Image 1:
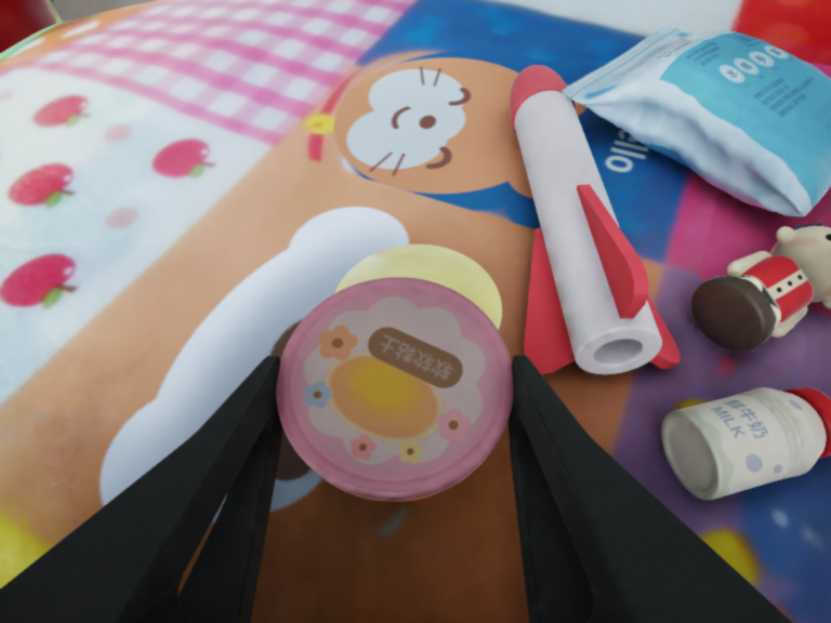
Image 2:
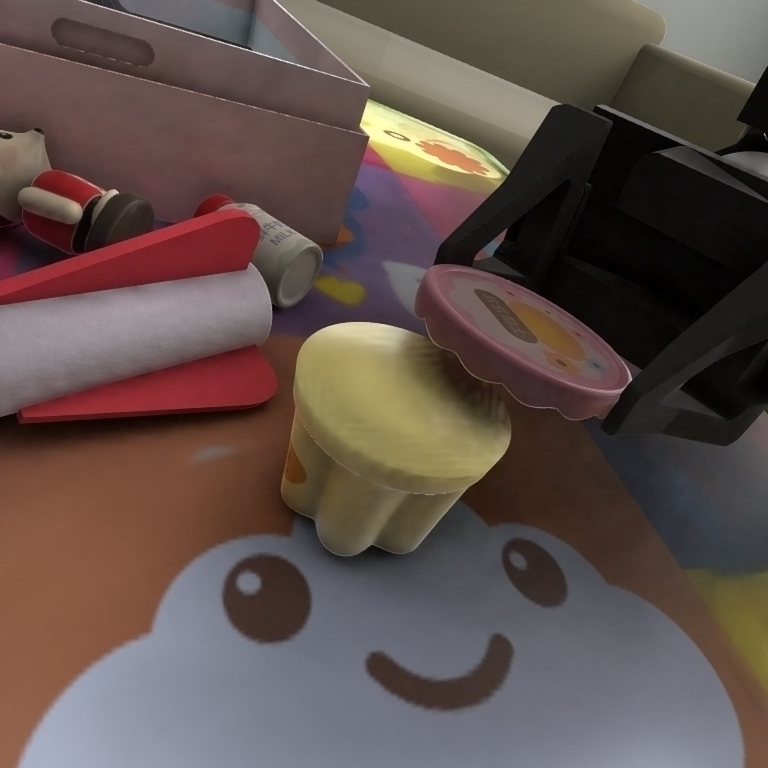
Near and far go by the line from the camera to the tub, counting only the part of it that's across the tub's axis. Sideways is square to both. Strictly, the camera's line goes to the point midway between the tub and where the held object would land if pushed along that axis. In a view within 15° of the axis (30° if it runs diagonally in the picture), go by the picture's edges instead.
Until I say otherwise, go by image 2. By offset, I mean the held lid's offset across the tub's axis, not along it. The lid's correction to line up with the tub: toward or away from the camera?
Toward
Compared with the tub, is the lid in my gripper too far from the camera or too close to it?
It's too far from the camera.
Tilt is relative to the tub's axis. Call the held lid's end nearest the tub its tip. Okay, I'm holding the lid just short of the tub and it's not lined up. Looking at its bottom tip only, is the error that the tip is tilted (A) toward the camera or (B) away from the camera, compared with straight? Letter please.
A
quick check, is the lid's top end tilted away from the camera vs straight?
yes
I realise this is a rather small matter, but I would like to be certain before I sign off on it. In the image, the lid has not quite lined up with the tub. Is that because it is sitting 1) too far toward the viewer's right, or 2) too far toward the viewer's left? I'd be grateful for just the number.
1
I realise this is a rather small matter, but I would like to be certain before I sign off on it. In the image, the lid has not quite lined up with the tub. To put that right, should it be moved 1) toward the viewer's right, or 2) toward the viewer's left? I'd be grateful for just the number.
2
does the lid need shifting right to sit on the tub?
no
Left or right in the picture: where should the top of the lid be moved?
Left
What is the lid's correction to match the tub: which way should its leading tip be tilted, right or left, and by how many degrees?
Right, 2 degrees
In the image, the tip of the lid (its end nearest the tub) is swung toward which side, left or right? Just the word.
left
